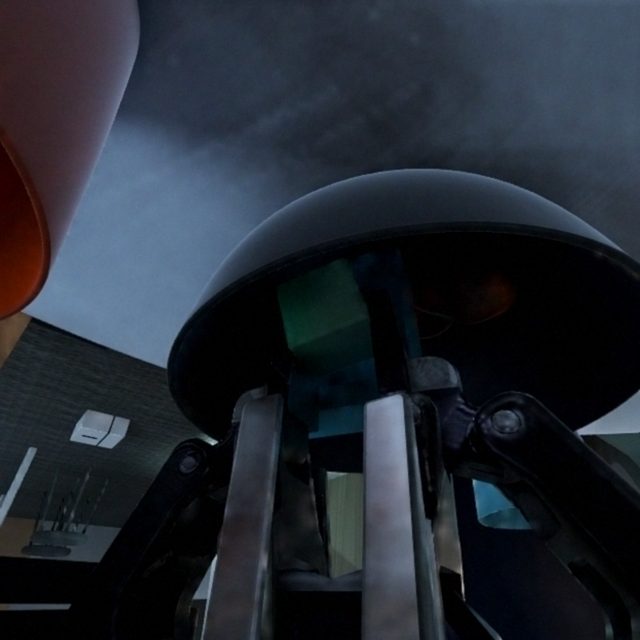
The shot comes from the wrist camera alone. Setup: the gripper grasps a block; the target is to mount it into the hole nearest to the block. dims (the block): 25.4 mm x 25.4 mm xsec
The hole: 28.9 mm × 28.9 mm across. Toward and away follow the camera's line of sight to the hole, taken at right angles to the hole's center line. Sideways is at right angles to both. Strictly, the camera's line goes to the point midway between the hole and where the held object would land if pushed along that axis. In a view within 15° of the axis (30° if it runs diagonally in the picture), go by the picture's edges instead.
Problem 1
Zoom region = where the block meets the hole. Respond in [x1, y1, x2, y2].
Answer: [290, 260, 430, 400]
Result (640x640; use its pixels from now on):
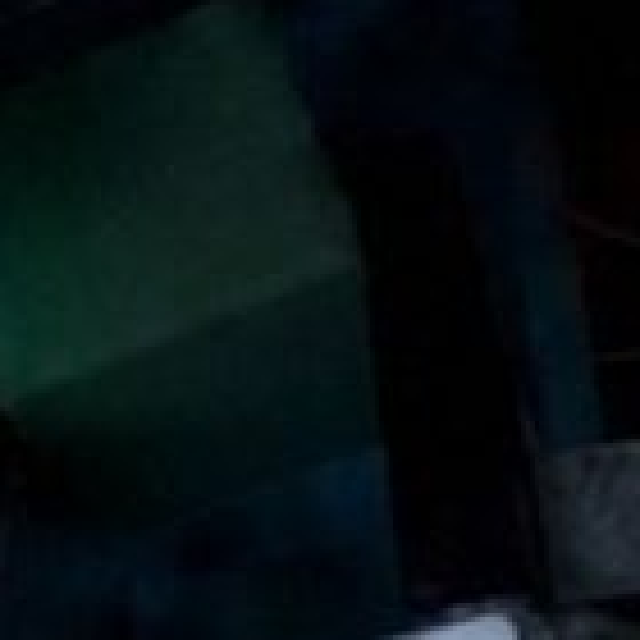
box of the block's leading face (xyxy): [54, 174, 437, 551]

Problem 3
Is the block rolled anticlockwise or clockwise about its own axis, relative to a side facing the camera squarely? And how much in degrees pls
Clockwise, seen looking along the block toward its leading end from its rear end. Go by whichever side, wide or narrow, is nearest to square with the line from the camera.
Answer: 11 deg clockwise

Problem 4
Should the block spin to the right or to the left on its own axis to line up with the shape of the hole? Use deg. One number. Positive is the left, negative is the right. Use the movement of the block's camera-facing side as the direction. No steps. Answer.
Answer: 14

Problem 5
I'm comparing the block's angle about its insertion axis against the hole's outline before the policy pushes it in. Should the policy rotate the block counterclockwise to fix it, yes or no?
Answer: No.
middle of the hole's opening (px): (259, 400)

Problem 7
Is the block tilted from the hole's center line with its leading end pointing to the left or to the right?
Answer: left

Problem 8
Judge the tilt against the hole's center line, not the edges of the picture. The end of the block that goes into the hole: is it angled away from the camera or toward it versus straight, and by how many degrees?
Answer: Away from the camera, 9°

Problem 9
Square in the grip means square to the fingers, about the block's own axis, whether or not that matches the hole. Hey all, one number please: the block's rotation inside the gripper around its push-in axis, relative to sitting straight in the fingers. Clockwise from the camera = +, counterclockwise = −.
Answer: -12°
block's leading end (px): (232, 355)
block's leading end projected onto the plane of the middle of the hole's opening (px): (255, 384)
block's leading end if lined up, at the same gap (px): (237, 371)

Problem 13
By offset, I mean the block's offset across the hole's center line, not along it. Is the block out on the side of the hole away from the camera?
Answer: Yes

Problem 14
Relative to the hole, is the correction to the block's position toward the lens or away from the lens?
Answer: Toward the lens
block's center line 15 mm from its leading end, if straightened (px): (149, 247)
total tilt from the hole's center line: 10 deg
